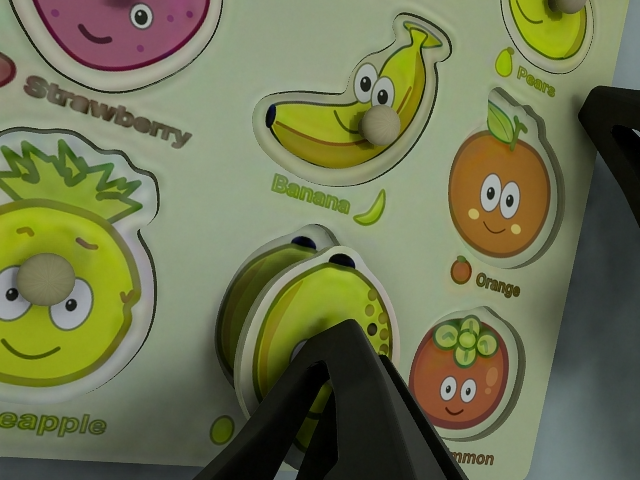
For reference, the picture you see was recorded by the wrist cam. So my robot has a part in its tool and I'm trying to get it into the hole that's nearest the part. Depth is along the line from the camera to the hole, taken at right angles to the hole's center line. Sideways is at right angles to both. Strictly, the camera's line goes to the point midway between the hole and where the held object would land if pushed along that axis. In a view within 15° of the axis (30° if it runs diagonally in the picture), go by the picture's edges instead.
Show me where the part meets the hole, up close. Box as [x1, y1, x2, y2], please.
[70, 90, 460, 480]
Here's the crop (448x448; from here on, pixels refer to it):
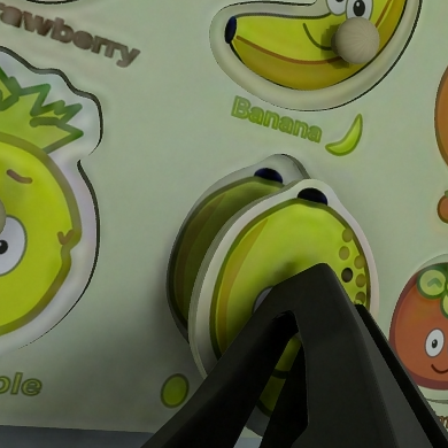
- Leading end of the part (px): [286, 305]
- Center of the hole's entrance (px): [261, 268]
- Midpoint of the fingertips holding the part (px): [321, 297]
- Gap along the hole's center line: 19 mm
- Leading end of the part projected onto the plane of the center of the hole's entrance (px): [250, 288]
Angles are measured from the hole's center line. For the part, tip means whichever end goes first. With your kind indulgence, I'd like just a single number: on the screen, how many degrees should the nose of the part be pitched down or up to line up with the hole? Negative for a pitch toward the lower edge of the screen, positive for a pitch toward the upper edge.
+5°
